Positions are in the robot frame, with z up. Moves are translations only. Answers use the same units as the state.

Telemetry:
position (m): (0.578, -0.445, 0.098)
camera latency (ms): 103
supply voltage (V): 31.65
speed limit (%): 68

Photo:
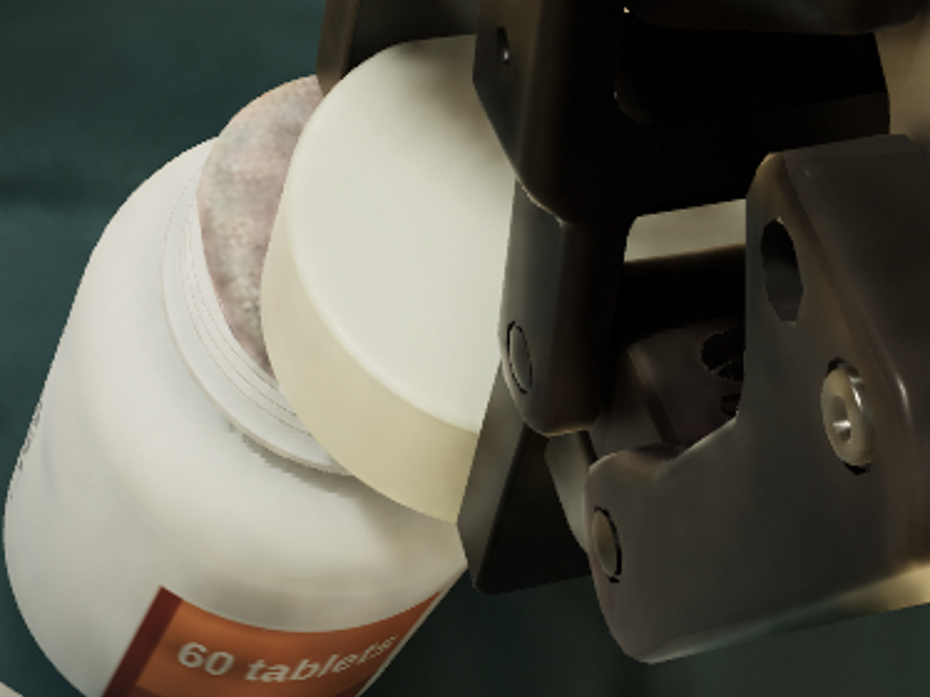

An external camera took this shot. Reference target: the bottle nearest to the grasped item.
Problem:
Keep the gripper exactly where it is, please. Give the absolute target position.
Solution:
(0.578, -0.445, 0.098)
